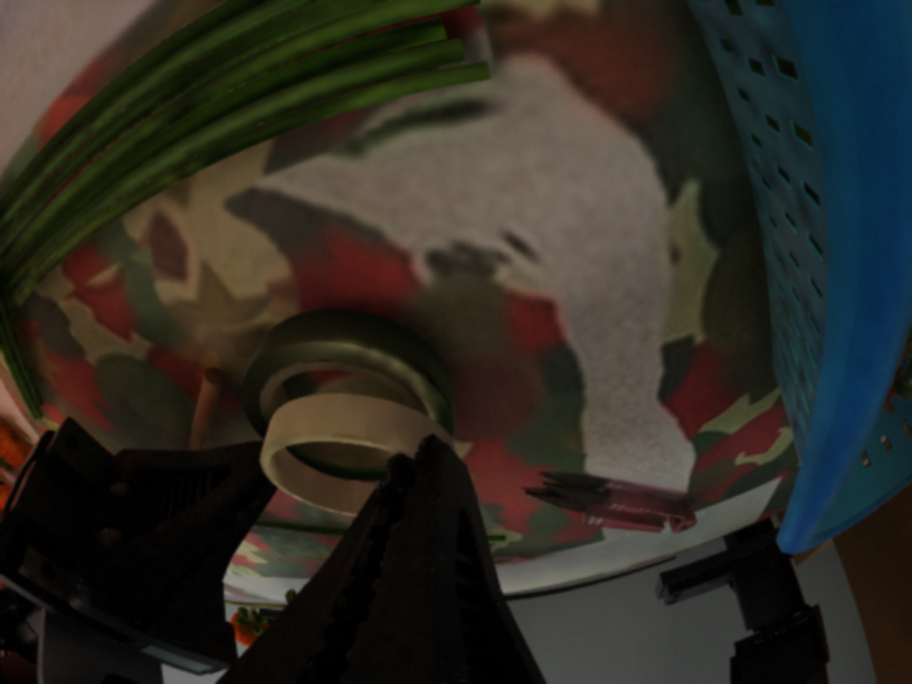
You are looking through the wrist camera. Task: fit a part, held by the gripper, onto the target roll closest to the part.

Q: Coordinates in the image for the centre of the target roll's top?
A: (344, 426)
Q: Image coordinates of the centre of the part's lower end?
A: (361, 449)
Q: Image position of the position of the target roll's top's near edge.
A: (359, 344)
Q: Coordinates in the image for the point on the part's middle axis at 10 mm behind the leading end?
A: (356, 484)
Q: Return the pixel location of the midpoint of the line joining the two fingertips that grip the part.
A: (437, 451)
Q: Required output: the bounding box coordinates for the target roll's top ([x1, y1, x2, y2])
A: [239, 341, 455, 481]
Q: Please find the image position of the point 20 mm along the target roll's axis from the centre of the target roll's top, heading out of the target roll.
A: (331, 487)
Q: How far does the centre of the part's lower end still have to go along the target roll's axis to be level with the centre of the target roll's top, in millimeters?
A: 9.0 mm
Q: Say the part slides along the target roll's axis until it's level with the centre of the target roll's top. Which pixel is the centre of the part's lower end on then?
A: (365, 423)
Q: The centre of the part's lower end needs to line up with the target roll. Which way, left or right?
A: left
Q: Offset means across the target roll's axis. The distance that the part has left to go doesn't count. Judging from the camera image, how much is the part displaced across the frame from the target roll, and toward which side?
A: 5.8 mm toward the right
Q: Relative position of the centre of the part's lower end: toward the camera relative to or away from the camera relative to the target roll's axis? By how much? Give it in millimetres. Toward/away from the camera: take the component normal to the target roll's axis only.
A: toward, 3.6 mm
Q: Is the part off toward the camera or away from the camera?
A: toward the camera
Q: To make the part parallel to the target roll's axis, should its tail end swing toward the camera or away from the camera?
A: toward
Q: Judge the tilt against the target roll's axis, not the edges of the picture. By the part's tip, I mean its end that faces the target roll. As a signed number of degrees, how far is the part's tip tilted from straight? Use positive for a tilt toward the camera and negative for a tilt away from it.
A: +6°
